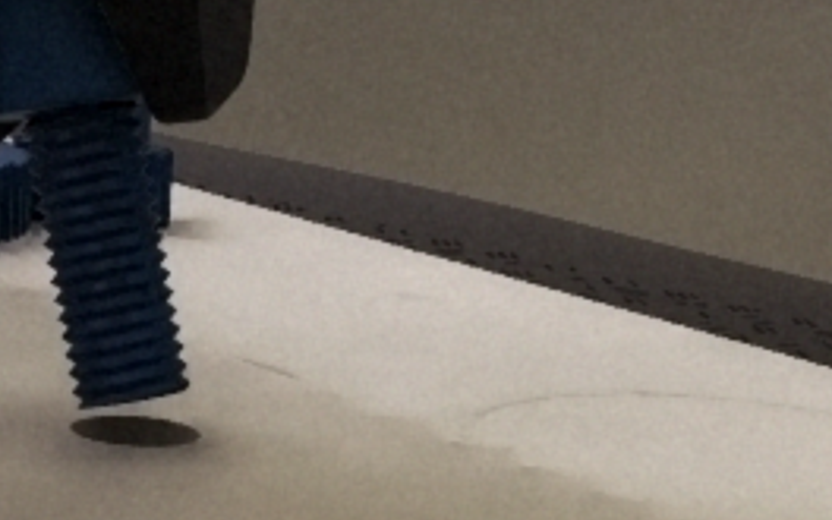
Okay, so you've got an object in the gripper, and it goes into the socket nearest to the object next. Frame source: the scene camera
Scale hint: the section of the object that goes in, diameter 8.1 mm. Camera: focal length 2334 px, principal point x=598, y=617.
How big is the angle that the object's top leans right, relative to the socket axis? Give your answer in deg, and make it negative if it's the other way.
-14
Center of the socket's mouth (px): x=135, y=429
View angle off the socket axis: 76 degrees
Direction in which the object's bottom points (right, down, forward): [0.15, 0.97, 0.18]
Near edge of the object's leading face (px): x=131, y=402
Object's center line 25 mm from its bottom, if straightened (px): x=152, y=32
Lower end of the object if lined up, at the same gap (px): x=138, y=384
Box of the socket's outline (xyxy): [71, 414, 199, 445]
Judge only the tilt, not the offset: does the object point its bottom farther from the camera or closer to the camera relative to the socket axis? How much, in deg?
Closer, 9 degrees
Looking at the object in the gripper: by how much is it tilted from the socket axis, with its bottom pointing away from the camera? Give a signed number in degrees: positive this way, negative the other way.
-9
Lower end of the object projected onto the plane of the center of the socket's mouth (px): x=131, y=444
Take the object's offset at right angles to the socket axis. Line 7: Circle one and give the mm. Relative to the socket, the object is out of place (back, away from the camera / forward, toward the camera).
Forward, toward the camera, 4 mm
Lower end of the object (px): x=133, y=398
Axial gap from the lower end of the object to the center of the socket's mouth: 3 mm
